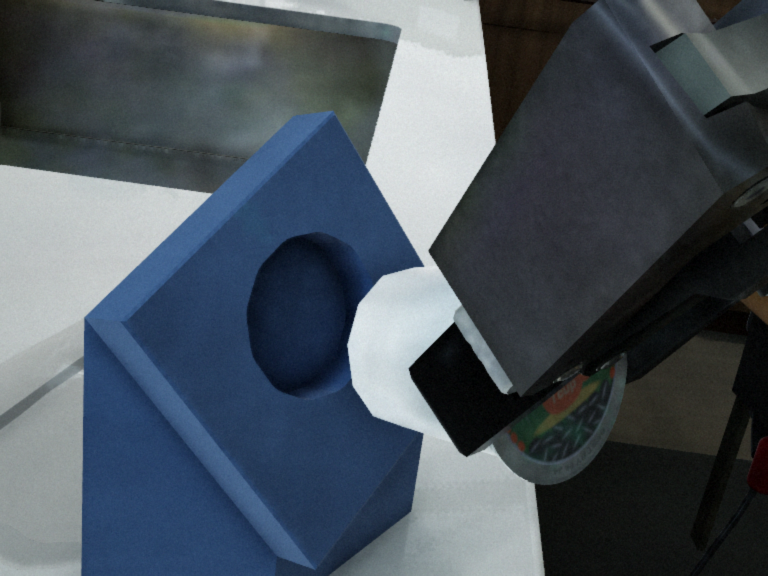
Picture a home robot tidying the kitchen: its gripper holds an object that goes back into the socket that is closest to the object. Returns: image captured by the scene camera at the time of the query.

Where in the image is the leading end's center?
(403, 346)

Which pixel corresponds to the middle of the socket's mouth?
(314, 315)

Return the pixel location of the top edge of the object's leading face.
(411, 268)

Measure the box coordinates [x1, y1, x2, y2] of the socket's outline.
[246, 232, 376, 400]

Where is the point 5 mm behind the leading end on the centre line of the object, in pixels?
(418, 348)

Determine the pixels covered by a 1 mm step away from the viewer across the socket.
3.2

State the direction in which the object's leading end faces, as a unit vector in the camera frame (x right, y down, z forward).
[-0.69, -0.03, 0.72]

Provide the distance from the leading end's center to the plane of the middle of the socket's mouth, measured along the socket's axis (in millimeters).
15.0

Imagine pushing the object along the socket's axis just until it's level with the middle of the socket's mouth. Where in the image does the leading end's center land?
(361, 342)

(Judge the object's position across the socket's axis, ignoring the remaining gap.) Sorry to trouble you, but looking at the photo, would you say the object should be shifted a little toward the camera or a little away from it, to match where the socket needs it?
toward

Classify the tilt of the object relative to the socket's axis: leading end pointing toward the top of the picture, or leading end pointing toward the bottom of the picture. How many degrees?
0.2° down

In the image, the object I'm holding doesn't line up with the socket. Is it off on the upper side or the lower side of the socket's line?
lower

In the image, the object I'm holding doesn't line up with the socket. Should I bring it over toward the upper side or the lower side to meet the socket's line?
upper

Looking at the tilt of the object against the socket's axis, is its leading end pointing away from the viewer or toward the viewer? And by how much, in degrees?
0.4° toward
